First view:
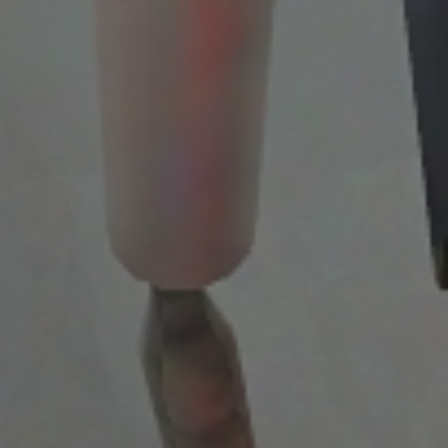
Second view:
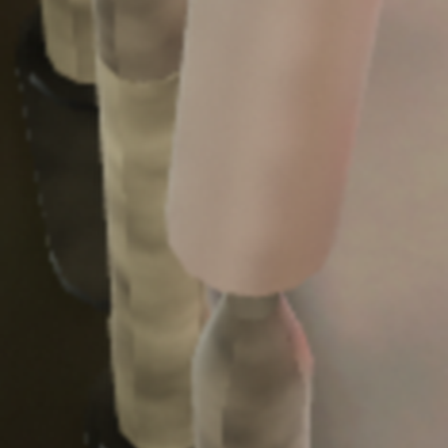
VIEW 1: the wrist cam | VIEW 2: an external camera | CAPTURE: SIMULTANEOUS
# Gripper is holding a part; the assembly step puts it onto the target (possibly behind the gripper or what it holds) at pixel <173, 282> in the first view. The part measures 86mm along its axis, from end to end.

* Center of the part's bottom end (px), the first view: [181, 225]
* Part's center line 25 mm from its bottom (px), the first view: [182, 60]
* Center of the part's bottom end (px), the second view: [251, 223]
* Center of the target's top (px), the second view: [253, 295]
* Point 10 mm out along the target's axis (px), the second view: [253, 238]
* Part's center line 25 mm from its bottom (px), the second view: [281, 24]
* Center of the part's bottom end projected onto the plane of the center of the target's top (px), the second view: [251, 277]
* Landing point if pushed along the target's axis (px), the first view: [191, 280]
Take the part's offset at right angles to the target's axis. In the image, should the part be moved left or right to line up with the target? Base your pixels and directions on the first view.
Left
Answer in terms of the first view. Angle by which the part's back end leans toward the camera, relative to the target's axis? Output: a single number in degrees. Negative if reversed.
+5.4
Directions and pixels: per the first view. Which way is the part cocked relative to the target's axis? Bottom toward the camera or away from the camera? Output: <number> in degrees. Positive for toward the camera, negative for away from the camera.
-5.4
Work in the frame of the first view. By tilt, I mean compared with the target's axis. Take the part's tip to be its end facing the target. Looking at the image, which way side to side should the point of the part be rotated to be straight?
Right
